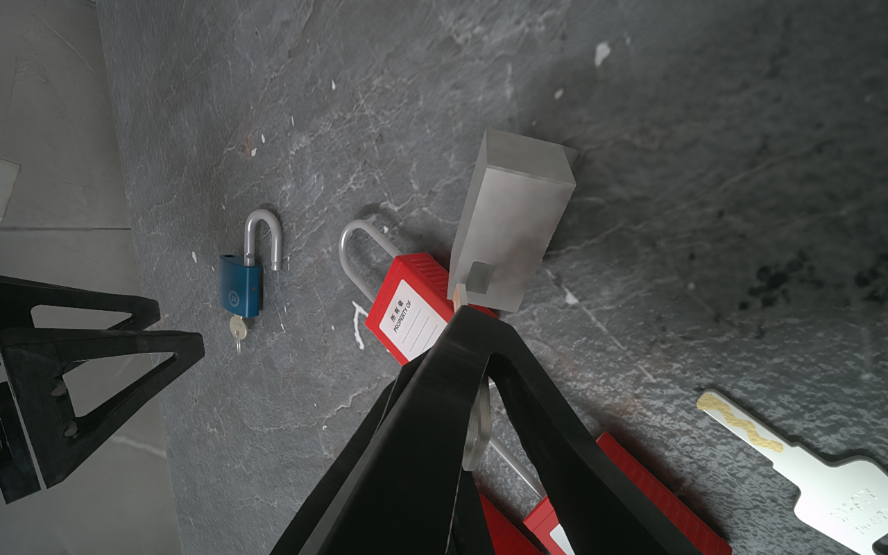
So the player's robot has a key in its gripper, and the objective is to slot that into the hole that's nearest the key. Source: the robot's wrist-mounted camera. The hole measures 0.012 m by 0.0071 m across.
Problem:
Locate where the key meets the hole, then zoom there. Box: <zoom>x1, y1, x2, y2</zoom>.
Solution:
<zoom>410, 250, 510, 350</zoom>
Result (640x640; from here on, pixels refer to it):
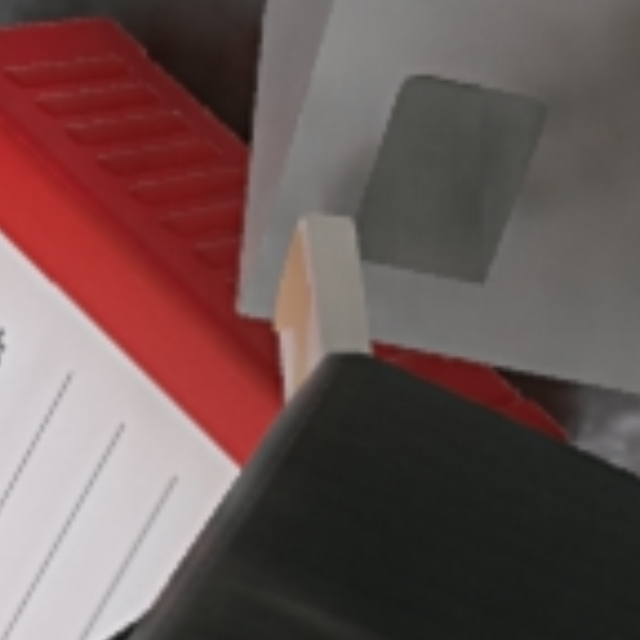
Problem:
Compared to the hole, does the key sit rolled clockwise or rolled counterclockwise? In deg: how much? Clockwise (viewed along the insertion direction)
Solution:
1° counterclockwise
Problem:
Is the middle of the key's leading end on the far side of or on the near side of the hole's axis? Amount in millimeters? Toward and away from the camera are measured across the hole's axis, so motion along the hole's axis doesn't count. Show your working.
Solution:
Leading end at (312, 251), hole at (445, 181)
Gap along the axis ≈ 2.8 mm
Pushed straight in, it lands at (314, 213)
Its miss has a component of 36.4 px to the far side
Scale that way ≈ 15.8 px/mm
Offset = 36.4 / 15.8 = 2.3 mm
Answer: 2.3 mm to the far side
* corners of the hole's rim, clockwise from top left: (405, 70), (553, 101), (483, 285), (343, 257)
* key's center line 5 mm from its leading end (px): (319, 321)
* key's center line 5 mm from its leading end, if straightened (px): (307, 323)
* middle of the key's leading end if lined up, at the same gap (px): (445, 219)
